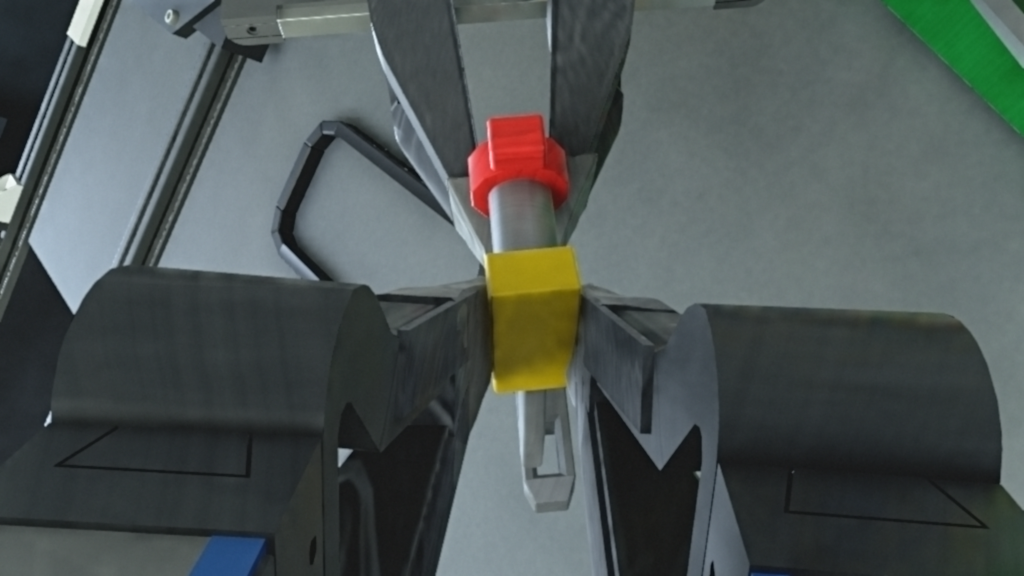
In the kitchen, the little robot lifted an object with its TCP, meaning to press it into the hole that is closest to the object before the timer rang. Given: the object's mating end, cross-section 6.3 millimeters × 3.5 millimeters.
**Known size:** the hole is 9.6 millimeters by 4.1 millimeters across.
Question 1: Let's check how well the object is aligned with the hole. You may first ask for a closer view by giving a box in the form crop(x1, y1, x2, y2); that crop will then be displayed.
crop(420, 300, 670, 550)
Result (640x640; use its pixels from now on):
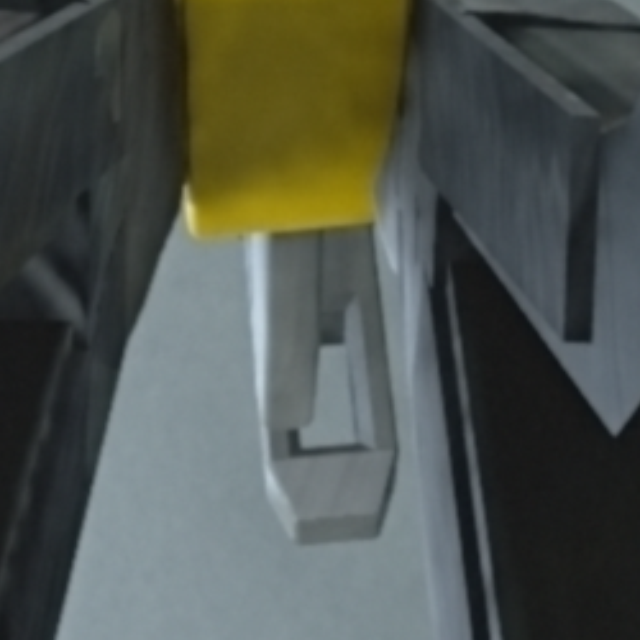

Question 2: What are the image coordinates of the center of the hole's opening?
[324, 373]

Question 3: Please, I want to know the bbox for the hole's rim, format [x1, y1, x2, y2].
[284, 301, 365, 448]

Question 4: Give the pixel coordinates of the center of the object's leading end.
[285, 406]

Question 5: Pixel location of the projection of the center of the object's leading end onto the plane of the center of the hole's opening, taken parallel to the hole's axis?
[285, 424]

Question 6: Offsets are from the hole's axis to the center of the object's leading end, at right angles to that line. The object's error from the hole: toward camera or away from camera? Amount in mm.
Toward camera, 3.6 mm.

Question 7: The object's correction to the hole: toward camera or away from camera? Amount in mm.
Away from camera, 3.6 mm.

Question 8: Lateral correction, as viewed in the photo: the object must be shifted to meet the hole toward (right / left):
Right

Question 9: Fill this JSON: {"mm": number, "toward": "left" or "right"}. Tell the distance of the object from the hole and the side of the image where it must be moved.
{"mm": 2.6, "toward": "right"}

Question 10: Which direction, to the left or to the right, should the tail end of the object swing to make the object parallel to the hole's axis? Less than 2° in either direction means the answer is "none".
none

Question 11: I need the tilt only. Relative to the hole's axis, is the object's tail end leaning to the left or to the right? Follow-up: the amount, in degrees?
1° right

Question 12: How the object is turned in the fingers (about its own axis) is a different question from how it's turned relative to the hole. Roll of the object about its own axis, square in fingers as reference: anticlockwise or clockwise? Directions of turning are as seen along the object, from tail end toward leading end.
Anticlockwise

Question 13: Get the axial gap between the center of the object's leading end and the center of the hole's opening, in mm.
4.0

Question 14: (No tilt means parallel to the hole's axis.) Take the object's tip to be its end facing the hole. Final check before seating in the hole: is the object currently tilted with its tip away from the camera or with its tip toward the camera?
It is tilted with its tip 13° toward the camera.

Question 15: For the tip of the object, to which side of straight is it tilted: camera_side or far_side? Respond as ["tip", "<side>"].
["tip", "camera_side"]

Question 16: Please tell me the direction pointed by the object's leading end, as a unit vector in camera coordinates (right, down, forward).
[0.01, 0.65, 0.76]

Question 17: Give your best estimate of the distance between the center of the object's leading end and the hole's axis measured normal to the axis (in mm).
4.4

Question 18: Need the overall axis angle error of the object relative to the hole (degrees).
13
